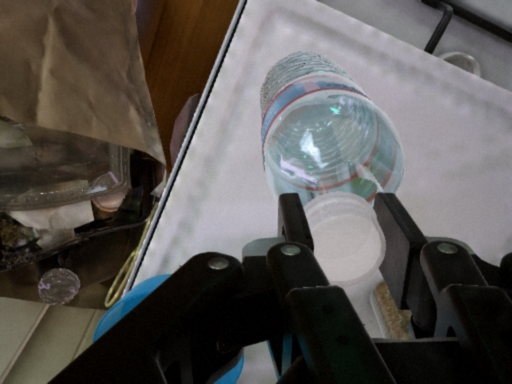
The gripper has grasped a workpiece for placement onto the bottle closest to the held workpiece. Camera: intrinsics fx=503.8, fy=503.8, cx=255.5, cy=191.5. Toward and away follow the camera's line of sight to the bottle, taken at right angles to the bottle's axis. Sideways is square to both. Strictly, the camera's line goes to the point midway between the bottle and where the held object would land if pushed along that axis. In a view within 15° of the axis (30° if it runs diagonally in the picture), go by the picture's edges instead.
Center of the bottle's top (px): (354, 208)
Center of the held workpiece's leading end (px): (335, 229)
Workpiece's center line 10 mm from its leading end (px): (341, 244)
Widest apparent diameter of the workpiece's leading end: 85 px
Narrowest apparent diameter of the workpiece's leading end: 73 px
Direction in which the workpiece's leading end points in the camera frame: [-0.02, -0.42, 0.91]
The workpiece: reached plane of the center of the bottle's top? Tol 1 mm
No
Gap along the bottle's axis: 16.4 mm
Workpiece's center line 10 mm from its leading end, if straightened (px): (340, 243)
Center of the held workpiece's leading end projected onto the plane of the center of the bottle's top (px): (328, 209)
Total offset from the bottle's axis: 9.5 mm
